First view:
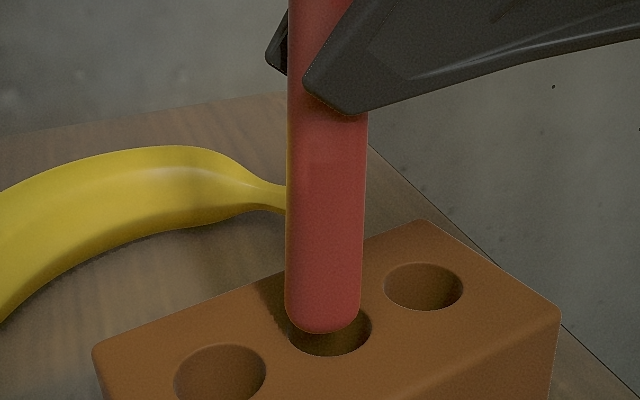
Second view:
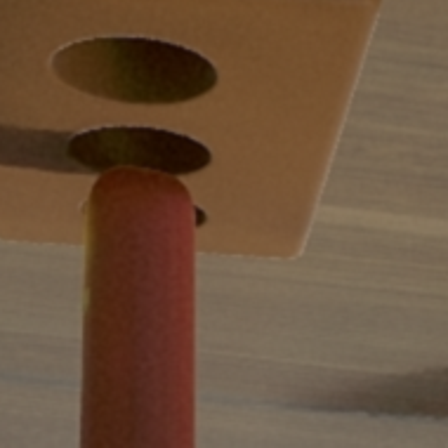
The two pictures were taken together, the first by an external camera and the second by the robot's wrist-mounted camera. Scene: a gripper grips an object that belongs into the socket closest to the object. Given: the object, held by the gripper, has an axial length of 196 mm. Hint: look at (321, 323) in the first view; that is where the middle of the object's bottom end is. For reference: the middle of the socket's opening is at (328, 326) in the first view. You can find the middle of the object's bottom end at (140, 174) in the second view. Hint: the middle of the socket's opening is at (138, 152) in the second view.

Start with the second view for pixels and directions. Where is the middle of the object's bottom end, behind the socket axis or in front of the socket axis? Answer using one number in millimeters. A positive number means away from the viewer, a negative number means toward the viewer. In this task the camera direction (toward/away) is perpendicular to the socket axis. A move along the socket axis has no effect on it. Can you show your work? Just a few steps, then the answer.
The second view: leading end at (140, 174), socket at (138, 152)
The first view: leading end at (321, 323), socket at (328, 326)
Let g be the gap along the axis, d the offset away from the second view's camera, and s the offset to the right in the second view
s ≈ 0.5 mm
In the second view it looks 2.9 mm out along the axis: 0.94 g + 0.34 d = 2.9
In the first view it looks -1.6 mm across the axis (right is positive): -0.89 d + 0.46 s = -1.6
Solving: g = 2.3 mm, d = 2.1 mm
Answer: 2.1
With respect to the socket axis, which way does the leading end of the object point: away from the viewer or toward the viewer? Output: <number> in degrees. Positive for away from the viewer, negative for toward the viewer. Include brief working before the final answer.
Leading end at (140, 174)
30 mm back along its center line: (119, 399)
If it were straight, that would be at (124, 402)
The difference has a component of 2.5 px toward the viewer
At about 1.44 px/mm, that's 2.5 / 1.44 = 1.7 mm
Its rear end leans asin(1.7 / 30) = 3° that way, so its leading end points away from the viewer
Answer: 3
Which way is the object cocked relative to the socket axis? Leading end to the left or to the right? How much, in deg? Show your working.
Leading end at (140, 174)
30 mm back along its center line: (119, 399)
If it were straight, that would be at (124, 402)
The difference has a component of 5.0 px to the left
At about 7.92 px/mm, that's 5.0 / 7.92 = 0.6 mm
Its rear end leans asin(0.6 / 30) = 1° that way, so its leading end points to the right
Answer: Right, 1°
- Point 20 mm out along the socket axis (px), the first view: (325, 256)
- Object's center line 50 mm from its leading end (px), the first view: (321, 118)
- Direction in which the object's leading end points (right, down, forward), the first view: [0.00, 0.89, 0.45]
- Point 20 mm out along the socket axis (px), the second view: (127, 299)
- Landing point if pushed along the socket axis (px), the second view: (141, 158)
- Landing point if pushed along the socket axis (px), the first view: (321, 330)
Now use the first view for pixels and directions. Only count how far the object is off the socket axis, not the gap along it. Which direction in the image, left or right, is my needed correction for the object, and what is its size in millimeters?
Right, 1.7 mm
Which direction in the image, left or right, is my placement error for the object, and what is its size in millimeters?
Left, 1.7 mm
